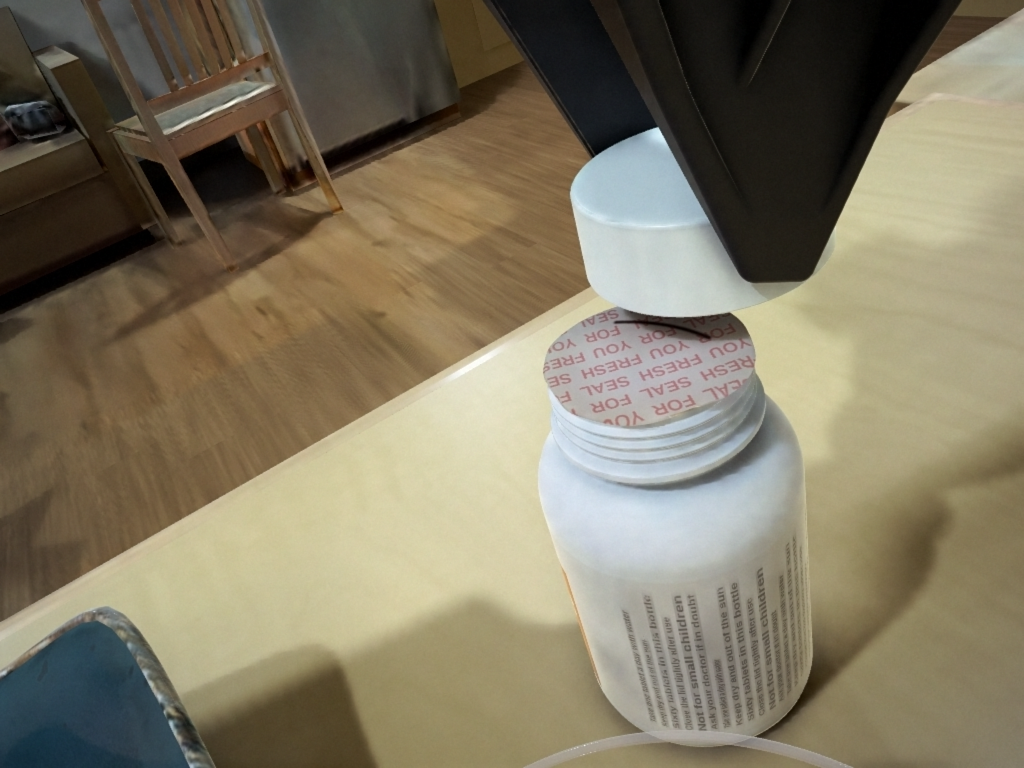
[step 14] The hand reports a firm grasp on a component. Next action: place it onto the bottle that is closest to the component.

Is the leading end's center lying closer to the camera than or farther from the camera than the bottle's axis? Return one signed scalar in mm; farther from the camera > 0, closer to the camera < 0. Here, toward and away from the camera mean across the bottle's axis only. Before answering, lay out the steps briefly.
Leading end at (705,250), bottle at (643,355)
Gap along the axis ≈ 8.1 mm
Pushed straight on, it lands at (710,287)
Its miss has a component of 56.4 px farther from the camera
Scale that way ≈ 3.0 px/mm
Offset = 56.4 / 3.0 = 18.8 mm
Final answer: +18.8
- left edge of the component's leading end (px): (586,271)
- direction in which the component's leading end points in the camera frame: [0.25, 0.78, 0.57]
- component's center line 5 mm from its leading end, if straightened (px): (702,225)
